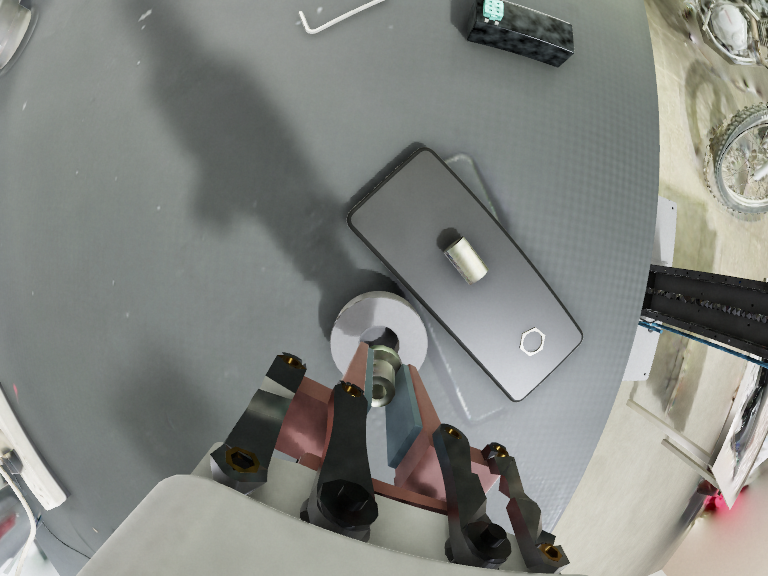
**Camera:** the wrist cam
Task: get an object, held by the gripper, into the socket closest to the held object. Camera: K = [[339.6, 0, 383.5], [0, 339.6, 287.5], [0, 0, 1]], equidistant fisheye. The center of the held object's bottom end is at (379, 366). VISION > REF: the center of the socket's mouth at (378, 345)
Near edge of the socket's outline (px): (378, 325)
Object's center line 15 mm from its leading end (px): (377, 379)
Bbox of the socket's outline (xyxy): [358, 325, 399, 364]
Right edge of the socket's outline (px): (399, 344)
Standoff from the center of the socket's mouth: 31.2 mm
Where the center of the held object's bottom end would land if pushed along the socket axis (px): (378, 347)
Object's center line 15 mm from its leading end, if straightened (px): (379, 378)
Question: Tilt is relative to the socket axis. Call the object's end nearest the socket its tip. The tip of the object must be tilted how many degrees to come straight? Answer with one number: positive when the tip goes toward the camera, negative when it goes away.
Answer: -3°
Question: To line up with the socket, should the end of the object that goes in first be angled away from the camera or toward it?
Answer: away
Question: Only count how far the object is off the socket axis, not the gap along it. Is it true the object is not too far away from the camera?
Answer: No
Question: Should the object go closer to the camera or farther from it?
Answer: Closer
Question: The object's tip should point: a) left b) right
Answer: a
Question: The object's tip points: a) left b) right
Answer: b
